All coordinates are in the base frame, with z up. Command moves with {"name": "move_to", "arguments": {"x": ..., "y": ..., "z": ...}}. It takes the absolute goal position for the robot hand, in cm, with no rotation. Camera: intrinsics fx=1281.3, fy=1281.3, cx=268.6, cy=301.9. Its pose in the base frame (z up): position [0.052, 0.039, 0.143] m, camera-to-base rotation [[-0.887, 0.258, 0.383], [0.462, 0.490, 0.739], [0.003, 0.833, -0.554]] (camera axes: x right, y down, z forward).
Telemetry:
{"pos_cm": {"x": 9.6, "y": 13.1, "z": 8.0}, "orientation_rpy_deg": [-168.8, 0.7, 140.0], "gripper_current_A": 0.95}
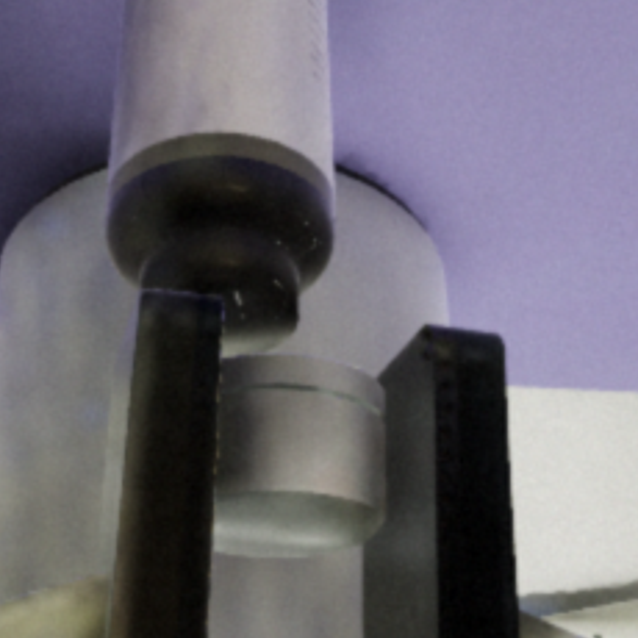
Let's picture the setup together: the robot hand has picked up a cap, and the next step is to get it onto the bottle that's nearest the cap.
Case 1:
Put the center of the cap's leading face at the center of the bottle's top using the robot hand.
{"name": "move_to", "arguments": {"x": 10.0, "y": 12.5, "z": 7.3}}
